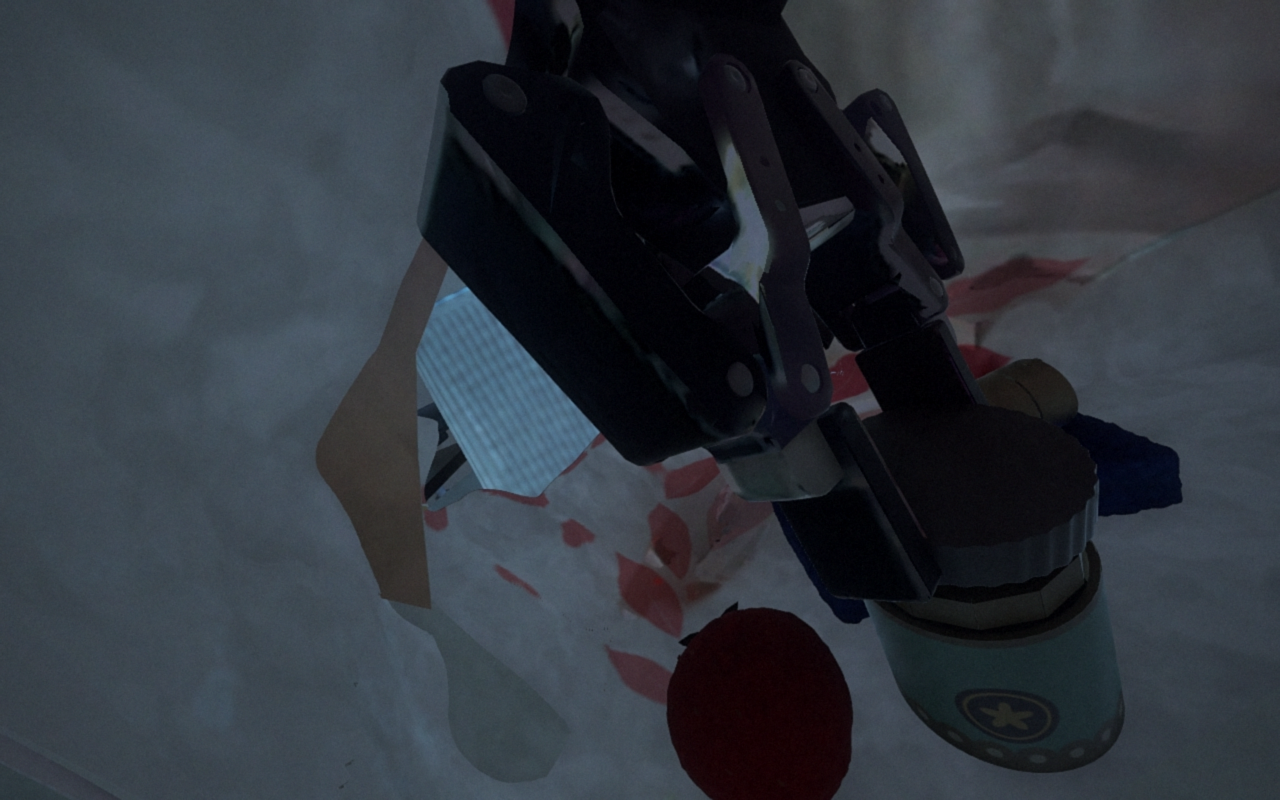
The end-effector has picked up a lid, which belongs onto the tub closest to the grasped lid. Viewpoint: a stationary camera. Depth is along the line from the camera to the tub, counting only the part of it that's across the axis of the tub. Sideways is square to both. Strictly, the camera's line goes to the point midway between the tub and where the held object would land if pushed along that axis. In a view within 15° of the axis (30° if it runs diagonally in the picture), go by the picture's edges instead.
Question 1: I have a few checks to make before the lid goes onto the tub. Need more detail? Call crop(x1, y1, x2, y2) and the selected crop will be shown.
crop(710, 210, 1160, 660)
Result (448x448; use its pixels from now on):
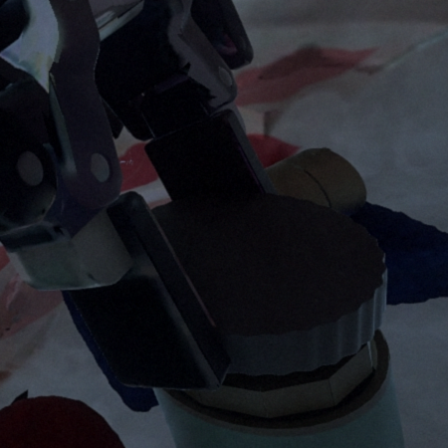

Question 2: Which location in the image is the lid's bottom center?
(228, 285)

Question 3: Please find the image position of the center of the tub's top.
(239, 312)

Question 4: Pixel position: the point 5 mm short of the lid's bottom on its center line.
(226, 267)

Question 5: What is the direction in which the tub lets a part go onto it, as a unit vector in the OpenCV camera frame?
[0.43, 0.85, 0.30]

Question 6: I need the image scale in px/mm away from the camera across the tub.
3.2

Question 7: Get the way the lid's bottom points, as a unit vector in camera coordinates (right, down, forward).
[0.36, 0.85, 0.37]

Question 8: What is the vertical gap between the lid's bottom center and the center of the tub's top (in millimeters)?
7.7 mm

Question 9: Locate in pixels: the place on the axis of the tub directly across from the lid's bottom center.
(231, 286)

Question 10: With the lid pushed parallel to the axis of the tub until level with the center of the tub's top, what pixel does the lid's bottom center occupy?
(236, 311)

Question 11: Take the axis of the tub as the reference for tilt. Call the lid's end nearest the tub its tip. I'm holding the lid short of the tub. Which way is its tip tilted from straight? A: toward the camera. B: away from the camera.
B

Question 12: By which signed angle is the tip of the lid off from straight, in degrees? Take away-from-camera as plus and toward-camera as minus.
+2°

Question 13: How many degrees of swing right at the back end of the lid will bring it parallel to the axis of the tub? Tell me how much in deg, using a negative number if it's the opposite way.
-5

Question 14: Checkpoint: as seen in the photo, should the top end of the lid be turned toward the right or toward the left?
left

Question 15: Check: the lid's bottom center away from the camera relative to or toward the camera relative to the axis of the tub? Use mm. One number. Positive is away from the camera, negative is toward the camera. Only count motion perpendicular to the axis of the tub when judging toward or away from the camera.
0.4

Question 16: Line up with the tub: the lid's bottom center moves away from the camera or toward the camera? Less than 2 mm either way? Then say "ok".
ok
